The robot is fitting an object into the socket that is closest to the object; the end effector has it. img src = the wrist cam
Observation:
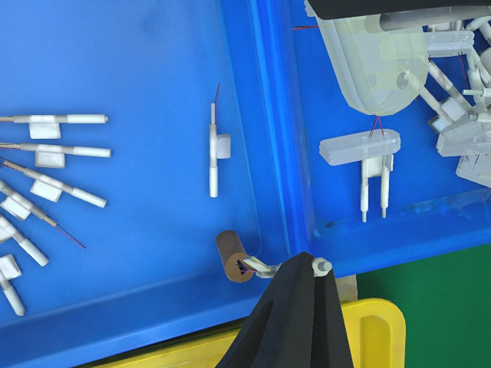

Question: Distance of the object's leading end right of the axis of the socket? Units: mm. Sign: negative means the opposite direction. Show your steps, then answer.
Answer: Leading end at (237, 267), socket at (240, 267)
Gap along the axis ≈ 26.7 mm
Pushed straight in, it lands at (235, 269)
Its miss has a component of 5.1 px left
Scale that way ≈ 1.83 px/mm
Offset = 5.1 / 1.83 = 2.8 mm
Final answer: -2.8
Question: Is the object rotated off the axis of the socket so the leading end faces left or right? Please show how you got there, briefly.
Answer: Leading end at (237, 267)
50 mm back along its center line: (275, 261)
If it were straight, that would be at (245, 263)
The difference has a component of 30.8 px right
At about 2.9 px/mm, that's 30.8 / 2.9 = 10.6 mm
Its tail end leans asin(10.6 / 50) = 12° that way, so its leading end points left
Final answer: left
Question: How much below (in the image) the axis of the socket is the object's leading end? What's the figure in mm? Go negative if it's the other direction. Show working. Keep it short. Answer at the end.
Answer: Leading end at (237, 267), socket at (240, 267)
Gap along the axis ≈ 26.7 mm
Pushed straight in, it lands at (235, 269)
Its miss has a component of 1.9 px down in the image
Scale that way ≈ 1.88 px/mm
Offset = 1.9 / 1.88 = 1.0 mm
Final answer: 1.0
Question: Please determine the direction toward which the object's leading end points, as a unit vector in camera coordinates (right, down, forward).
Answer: [-0.28, 0.26, 0.92]
